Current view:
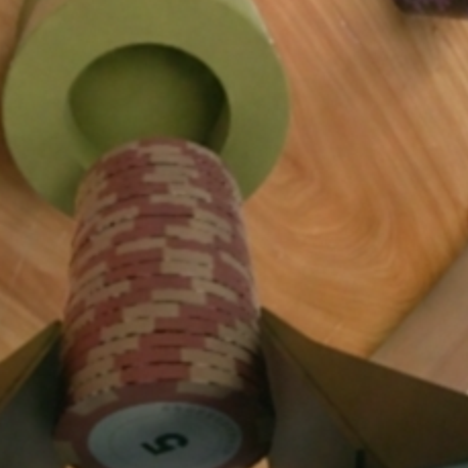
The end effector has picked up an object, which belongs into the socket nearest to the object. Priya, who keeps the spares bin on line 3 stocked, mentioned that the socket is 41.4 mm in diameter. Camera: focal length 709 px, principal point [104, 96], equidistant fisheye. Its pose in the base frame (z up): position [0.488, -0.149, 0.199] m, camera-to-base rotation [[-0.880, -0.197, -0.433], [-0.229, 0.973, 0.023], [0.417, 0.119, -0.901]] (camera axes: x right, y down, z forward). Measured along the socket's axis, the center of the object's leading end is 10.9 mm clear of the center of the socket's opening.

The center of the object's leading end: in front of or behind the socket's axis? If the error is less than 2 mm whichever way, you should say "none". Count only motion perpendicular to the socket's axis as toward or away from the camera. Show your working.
Leading end at [158, 204], socket at [146, 121]
Gap along the axis ≈ 10.9 mm
Pushed straight in, it lands at [157, 179]
Its miss has a component of 58.2 px away from the viewer
Scale that way ≈ 3.46 px/mm
Offset = 58.2 / 3.46 = 16.8 mm
Answer: Behind
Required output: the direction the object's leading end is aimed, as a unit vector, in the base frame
[-0.30, -0.49, -0.82]
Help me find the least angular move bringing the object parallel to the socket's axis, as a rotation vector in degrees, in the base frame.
[4, 1, -2]
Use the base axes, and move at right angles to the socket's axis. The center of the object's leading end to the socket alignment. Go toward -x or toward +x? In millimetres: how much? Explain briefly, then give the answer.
Move to the right ≈ -2.1 mm, along [-0.84, -0.27, 0.47]
Move away from the viewer ≈ -16.8 mm, along [-0.42, 0.87, -0.26]
x: -2.1 × -0.84 + -16.8 × -0.42 = 8.8 mm
Answer: 8.8 mm +x
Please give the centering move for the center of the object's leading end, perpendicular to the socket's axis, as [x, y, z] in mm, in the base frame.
[8.8, -14.0, 3.4]
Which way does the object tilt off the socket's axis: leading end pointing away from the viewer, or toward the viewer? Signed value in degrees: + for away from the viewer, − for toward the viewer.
-5
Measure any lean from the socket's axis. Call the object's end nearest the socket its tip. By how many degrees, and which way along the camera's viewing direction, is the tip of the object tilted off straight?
5° toward the camera
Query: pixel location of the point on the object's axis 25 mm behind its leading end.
[160, 278]
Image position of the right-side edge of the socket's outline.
[231, 118]
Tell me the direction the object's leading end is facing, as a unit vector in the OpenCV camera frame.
[0.04, -0.52, 0.86]
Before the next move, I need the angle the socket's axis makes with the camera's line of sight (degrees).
28
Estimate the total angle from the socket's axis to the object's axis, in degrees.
5
